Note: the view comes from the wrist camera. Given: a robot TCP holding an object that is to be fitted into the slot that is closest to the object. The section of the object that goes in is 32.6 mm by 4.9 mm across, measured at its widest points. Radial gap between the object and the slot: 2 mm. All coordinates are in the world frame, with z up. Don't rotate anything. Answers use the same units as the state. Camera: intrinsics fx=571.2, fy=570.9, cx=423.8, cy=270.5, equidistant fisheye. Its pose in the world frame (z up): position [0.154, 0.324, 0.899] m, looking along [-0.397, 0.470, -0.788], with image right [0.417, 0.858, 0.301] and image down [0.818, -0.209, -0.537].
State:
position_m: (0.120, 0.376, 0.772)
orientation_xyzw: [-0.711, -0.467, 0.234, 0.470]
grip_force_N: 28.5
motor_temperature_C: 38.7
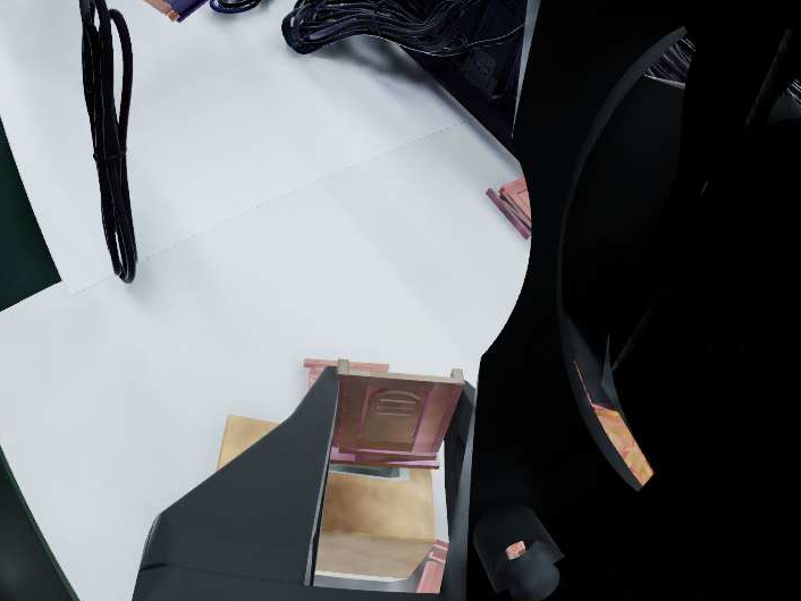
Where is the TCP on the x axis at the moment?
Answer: 0.120
